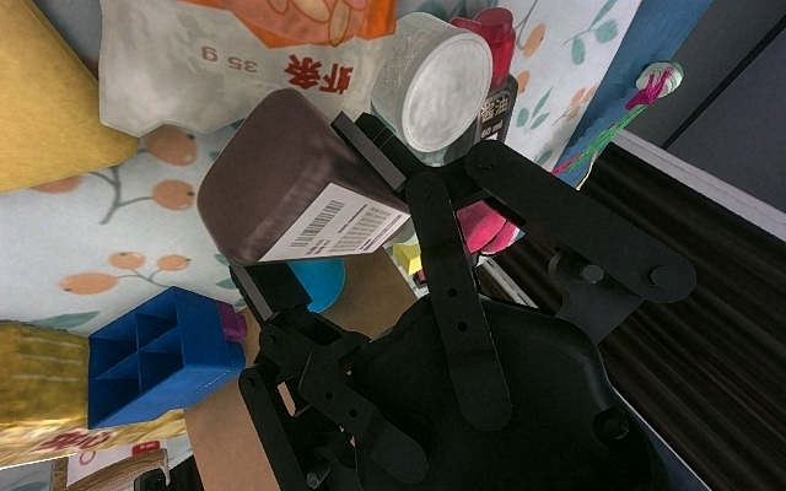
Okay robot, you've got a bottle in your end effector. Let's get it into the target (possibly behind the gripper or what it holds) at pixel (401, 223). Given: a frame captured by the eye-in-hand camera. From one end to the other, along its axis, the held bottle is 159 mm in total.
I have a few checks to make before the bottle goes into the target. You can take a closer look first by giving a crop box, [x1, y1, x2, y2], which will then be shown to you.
[240, 110, 450, 320]
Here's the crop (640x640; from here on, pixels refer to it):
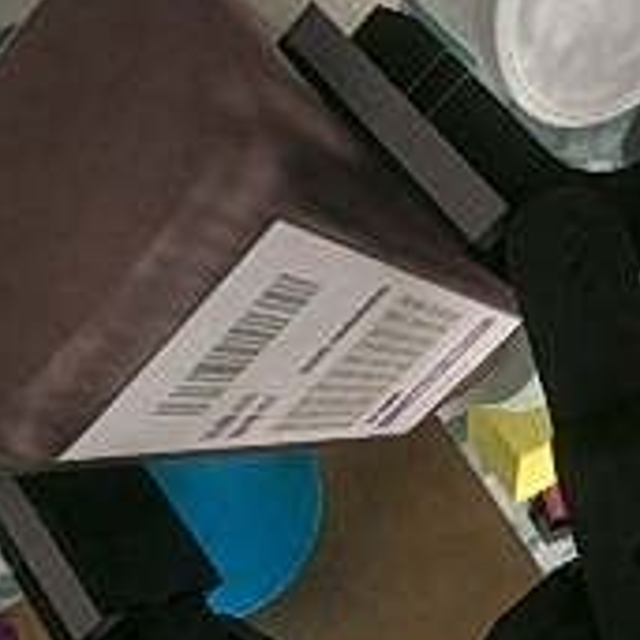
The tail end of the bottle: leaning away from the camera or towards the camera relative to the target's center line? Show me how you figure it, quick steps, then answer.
Leading end at (469, 332)
50 mm back along its center line: (406, 311)
If it were straight, that would be at (352, 296)
The difference has a component of 47.6 px towards the camera
At about 2.9 px/mm, that's 47.6 / 2.9 = 16.4 mm
Its tail end leans asin(16.4 / 50) = 19° that way, so its leading end points away from the camera
Answer: Towards
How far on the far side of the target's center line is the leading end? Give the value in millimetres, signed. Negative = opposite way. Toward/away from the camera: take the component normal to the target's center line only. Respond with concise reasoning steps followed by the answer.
Leading end at (469, 332), target at (492, 343)
Gap along the axis ≈ 8.7 mm
Pushed straight in, it lands at (485, 337)
Its miss has a component of 8.1 px away from the camera
Scale that way ≈ 2.59 px/mm
Offset = 8.1 / 2.59 = 3.1 mm
Answer: 3.1
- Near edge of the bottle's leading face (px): (518, 348)
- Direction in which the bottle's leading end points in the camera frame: [0.31, 0.01, 0.95]
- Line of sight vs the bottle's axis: 19°
